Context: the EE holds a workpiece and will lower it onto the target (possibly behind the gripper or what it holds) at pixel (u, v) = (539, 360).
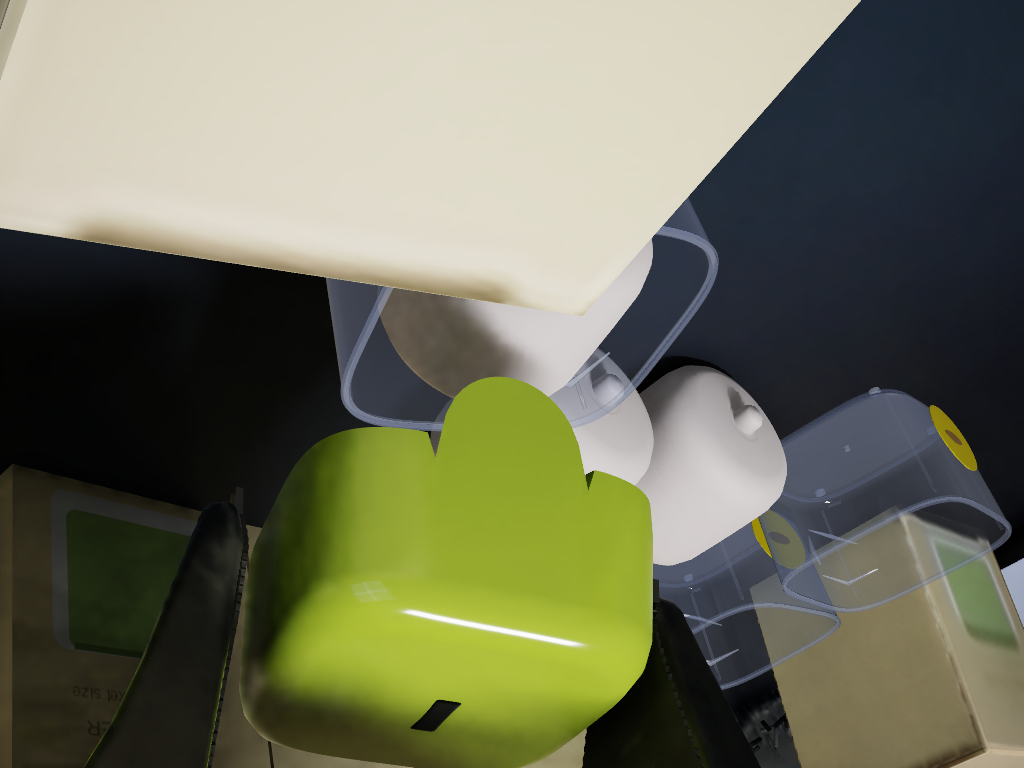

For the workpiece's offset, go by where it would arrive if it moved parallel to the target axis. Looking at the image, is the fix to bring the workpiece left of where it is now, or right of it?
The fix is to bring it right.

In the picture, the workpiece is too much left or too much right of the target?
Too much left

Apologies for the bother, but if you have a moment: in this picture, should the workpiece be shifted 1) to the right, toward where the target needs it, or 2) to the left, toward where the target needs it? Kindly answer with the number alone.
1

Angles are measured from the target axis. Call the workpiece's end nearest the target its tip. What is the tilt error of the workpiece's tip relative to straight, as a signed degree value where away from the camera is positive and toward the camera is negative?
+4°

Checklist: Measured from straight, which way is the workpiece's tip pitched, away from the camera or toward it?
The tip is pitched 4° away from the camera.

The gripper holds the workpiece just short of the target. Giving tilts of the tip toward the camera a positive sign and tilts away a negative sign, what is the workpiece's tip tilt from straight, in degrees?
-4°

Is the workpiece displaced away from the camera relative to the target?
No

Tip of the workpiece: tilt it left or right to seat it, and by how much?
Left by 13°

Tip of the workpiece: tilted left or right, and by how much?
Right by 13°

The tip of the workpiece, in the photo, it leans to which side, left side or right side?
right
